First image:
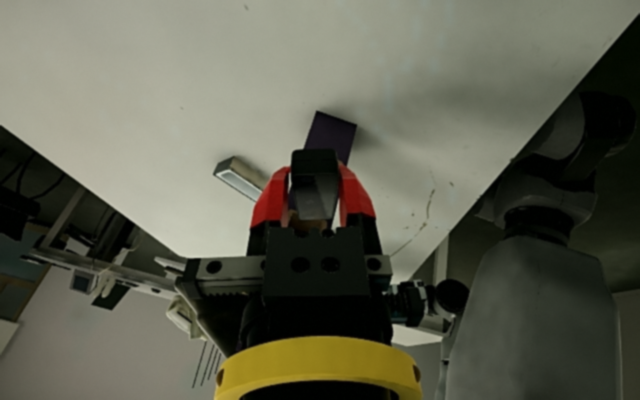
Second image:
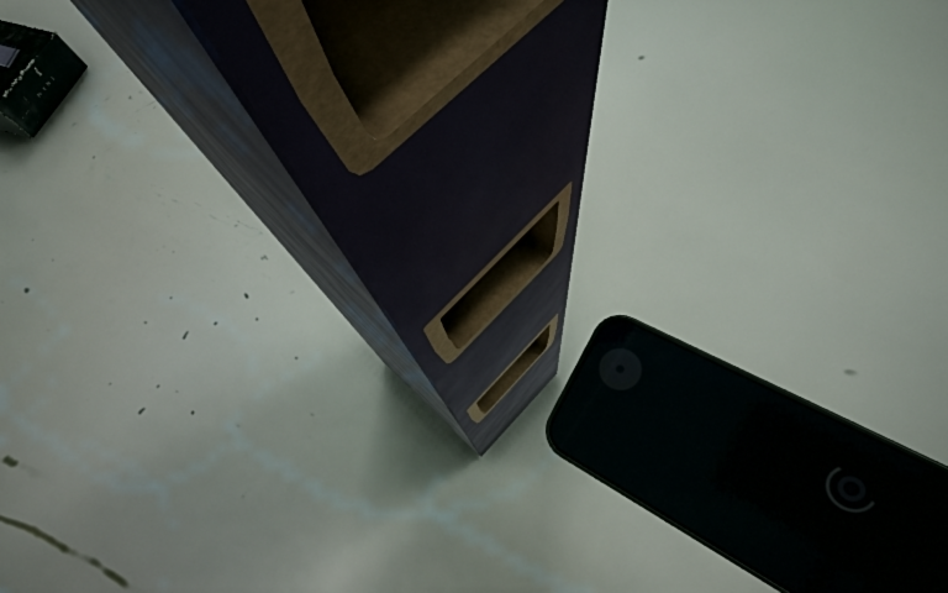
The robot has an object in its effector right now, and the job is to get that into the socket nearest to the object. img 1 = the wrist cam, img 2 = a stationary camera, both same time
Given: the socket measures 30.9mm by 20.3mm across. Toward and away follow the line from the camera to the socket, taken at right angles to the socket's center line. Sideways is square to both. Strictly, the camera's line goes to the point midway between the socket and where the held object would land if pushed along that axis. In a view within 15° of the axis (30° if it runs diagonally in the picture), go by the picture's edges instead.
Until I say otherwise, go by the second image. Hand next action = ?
Tilt the object's tail end 12° down in the image and 4° farther from the camera, pivoting on its leading end. Turn it 17° clockwise, as seen from its tail end. Shift the object 5.0 mm up in the image and 7.5 mm closer to the camera. Then slide it straight in.
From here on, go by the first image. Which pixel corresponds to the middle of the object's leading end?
(315, 210)
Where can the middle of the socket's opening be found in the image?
(304, 227)
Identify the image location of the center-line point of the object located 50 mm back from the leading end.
(314, 187)
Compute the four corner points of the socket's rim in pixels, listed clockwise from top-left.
(291, 211), (324, 222), (318, 243), (284, 232)
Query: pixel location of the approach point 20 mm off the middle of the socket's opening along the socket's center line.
(309, 219)
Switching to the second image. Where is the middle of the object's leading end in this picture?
(579, 376)
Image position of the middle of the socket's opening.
(504, 281)
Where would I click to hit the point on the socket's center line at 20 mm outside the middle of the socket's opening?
(586, 347)
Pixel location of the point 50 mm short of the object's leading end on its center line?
(862, 530)
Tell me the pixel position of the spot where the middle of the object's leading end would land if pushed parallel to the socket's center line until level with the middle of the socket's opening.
(497, 308)
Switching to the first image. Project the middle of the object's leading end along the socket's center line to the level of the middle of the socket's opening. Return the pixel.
(310, 219)
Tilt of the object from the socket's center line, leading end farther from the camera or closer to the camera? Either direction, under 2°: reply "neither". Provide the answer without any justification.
farther
